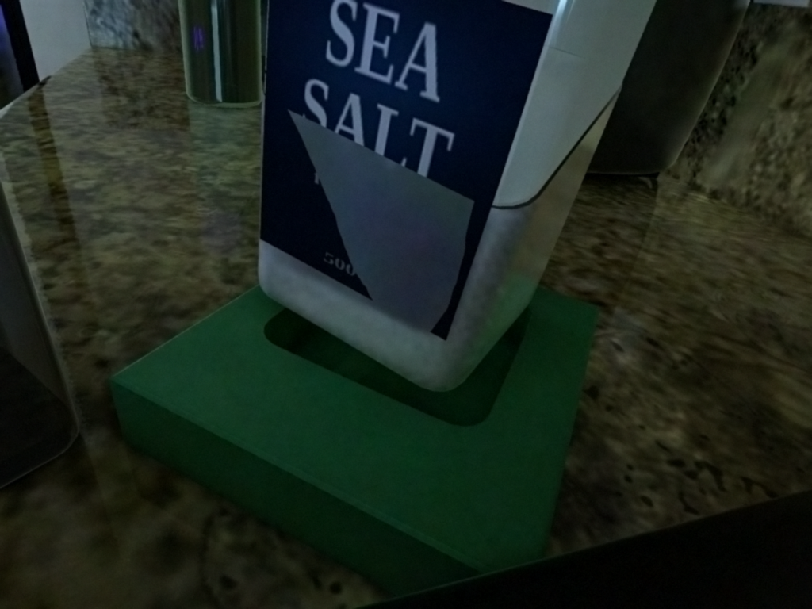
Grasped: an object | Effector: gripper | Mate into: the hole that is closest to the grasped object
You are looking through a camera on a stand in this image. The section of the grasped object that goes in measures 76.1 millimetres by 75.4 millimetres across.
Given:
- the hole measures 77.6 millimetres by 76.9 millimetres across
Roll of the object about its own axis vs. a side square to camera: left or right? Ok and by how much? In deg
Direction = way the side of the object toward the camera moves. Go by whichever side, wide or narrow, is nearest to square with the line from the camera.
Left, 24.8°

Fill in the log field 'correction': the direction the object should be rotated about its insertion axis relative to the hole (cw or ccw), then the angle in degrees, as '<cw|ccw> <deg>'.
ccw 6.8

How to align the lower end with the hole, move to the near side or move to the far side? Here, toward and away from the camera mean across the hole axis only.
Near side

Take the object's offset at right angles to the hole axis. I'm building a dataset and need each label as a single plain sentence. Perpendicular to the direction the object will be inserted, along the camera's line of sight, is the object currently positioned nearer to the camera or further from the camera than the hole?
It is positioned further from the camera.

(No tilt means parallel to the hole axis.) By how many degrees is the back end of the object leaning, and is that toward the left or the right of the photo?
3.7°, toward the right.

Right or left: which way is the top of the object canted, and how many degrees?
Right, 3.7 degrees

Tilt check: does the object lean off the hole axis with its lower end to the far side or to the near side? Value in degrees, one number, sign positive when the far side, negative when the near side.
0.3
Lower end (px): (402, 296)
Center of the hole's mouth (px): (409, 319)
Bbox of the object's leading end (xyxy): [248, 229, 531, 405]
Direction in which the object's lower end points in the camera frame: [-0.20, 0.82, 0.54]
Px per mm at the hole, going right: 2.8
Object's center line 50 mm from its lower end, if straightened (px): (425, 154)
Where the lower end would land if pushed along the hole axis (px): (399, 313)
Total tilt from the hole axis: 3.7°
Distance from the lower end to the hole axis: 4.6 mm
